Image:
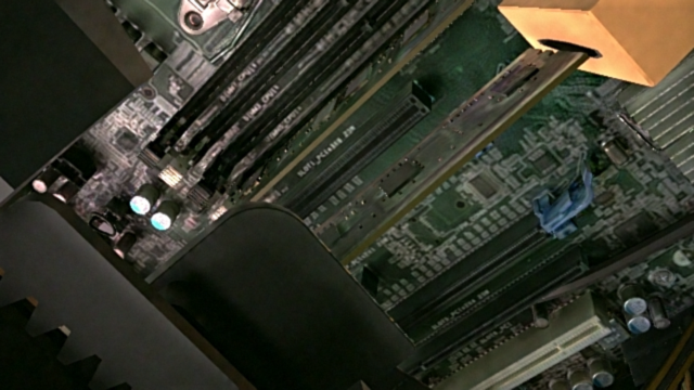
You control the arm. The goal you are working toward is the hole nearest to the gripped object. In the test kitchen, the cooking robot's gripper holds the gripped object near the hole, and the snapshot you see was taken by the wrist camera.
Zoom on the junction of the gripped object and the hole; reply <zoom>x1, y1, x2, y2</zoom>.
<zoom>310, 0, 660, 350</zoom>
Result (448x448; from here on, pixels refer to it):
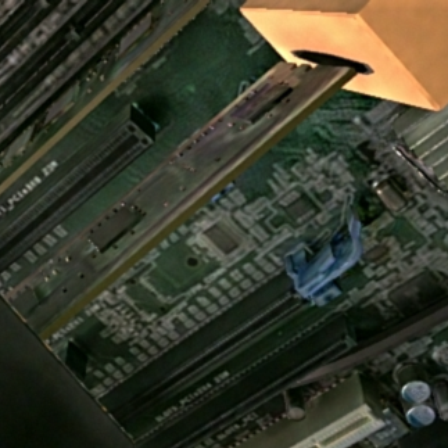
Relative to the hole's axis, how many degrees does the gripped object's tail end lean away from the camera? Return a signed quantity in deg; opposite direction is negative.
-5.6
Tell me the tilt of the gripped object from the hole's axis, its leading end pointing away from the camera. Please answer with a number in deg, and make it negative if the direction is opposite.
5.6
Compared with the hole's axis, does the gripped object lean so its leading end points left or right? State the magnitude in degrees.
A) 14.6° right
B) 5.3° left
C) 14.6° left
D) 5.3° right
D
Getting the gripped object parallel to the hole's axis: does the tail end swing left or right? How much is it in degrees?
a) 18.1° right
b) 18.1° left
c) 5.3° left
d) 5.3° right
d
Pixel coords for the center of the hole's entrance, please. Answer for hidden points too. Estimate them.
(327, 60)
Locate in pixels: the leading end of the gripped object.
(315, 66)
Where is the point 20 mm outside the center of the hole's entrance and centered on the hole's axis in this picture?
(249, 140)
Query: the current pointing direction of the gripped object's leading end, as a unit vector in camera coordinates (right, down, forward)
[0.76, -0.65, -0.04]
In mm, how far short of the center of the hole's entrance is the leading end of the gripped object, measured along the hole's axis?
2 mm
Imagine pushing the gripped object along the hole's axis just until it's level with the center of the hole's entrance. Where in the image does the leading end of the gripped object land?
(323, 58)
